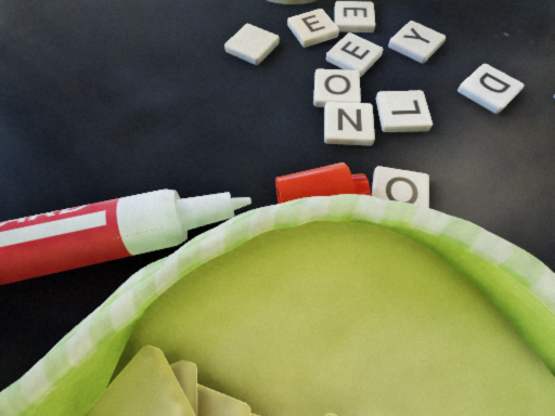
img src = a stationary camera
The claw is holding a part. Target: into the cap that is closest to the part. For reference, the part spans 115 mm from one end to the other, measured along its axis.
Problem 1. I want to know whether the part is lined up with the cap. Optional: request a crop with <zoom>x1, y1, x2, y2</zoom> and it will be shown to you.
<zoom>140, 90, 310, 260</zoom>
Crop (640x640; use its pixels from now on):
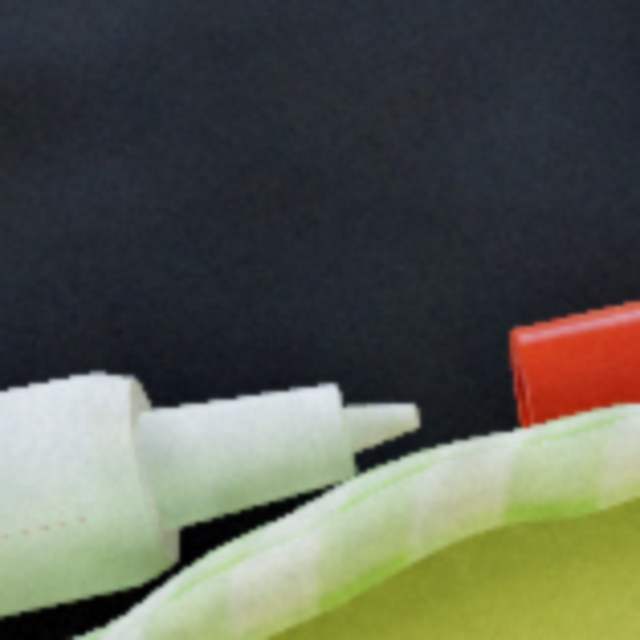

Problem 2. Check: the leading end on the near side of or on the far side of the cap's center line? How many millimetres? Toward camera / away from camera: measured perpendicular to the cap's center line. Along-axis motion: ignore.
Unclear from this view: probably between 16 mm to the near side and 4 mm to the far side. I'd look again from closer, or from another side.

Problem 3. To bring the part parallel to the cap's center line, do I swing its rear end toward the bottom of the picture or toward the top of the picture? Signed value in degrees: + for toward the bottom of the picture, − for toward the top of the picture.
-2

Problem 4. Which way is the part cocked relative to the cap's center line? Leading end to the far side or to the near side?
Far side

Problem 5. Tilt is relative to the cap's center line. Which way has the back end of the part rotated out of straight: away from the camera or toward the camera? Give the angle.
Toward the camera, 4°
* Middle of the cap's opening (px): (527, 423)
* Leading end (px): (417, 415)
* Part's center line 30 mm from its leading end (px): (59, 491)
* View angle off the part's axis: 87°
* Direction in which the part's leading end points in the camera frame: [0.97, -0.21, 0.13]
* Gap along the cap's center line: 9 mm
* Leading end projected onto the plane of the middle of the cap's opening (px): (522, 397)
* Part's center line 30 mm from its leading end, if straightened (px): (63, 475)
